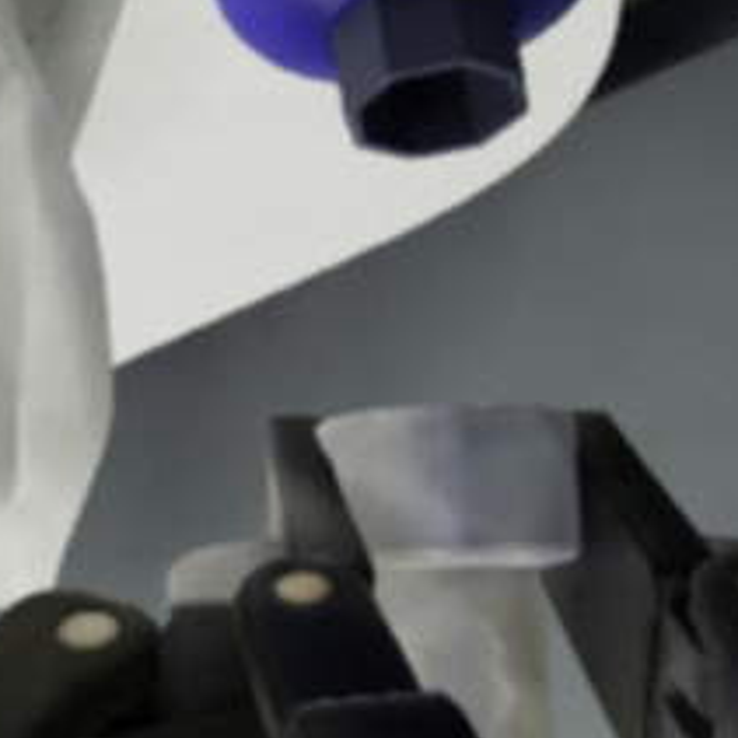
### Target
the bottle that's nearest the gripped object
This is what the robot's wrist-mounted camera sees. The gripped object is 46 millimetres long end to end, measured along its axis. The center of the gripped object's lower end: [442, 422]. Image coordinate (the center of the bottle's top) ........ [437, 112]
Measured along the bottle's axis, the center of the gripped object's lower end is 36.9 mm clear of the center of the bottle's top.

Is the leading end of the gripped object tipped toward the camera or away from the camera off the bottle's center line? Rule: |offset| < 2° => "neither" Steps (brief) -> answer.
If it were straight, the gripped object would be seen about 72° from end-on
It's seen about 82° from end-on
Its tail end leans 82 - 72 = 10° away from the camera, so its leading end points toward the camera
So: toward
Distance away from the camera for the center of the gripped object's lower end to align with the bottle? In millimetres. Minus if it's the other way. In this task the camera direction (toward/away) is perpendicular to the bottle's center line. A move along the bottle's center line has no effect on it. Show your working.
Leading end at [442, 422], bottle at [437, 112]
Gap along the axis ≈ 36.9 mm
Pushed straight on, it lands at [394, 139]
Its miss has a component of 18.2 px away from the camera
Scale that way ≈ 4.01 px/mm
Offset = 18.2 / 4.01 = 4.5 mm
So: -4.5
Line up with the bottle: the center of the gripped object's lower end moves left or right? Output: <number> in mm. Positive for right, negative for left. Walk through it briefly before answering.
Leading end at [442, 422], bottle at [437, 112]
Gap along the axis ≈ 36.9 mm
Pushed straight on, it lands at [394, 139]
Its miss has a component of 46.6 px left
Scale that way ≈ 8.31 px/mm
Offset = 46.6 / 8.31 = 5.6 mm
So: 5.6
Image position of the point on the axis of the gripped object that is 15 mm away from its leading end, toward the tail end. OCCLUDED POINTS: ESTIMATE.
[452, 560]
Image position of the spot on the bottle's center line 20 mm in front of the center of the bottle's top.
[465, 262]
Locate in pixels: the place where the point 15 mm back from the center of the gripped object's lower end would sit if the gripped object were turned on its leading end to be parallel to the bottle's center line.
[465, 555]
